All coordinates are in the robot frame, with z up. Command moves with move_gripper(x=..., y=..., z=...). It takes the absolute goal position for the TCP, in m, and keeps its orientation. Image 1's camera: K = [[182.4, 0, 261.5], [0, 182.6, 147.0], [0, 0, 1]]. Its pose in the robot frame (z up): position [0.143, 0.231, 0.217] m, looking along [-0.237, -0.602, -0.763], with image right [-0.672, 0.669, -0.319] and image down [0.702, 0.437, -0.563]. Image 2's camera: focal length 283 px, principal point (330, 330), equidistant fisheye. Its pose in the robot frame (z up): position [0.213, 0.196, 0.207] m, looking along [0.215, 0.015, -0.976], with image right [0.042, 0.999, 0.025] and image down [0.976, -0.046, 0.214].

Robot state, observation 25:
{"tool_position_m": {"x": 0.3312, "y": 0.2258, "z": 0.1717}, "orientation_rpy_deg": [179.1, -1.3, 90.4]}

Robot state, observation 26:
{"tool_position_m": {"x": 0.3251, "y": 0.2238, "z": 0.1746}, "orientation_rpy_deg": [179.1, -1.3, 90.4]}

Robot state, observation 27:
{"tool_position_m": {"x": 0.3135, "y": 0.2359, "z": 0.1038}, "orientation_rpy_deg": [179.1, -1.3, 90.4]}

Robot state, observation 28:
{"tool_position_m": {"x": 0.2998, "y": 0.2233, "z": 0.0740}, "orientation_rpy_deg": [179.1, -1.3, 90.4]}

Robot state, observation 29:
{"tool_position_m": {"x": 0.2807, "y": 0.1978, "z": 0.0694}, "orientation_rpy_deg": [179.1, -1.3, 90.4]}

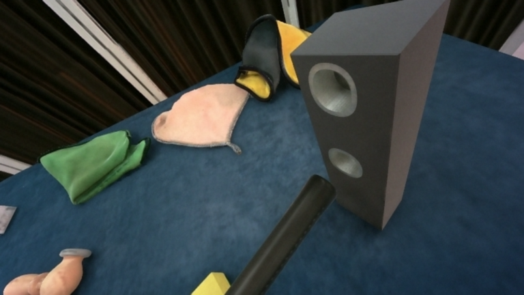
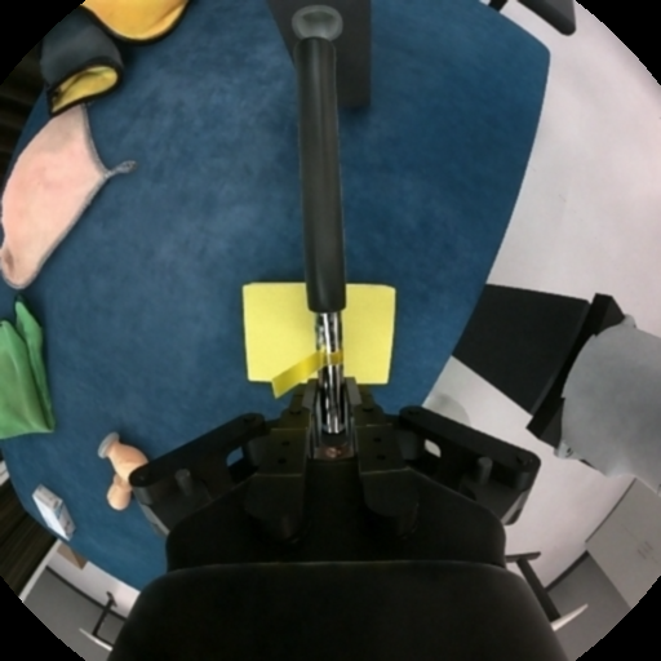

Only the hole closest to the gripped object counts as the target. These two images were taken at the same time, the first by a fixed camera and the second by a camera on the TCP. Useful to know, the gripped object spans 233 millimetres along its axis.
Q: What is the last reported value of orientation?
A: [179.1, -1.3, 90.4]

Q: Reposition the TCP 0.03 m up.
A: move_gripper(x=0.2807, y=0.1978, z=0.0994)

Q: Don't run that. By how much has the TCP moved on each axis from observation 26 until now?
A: {"x": -0.0444, "y": -0.0260, "z": -0.1052}
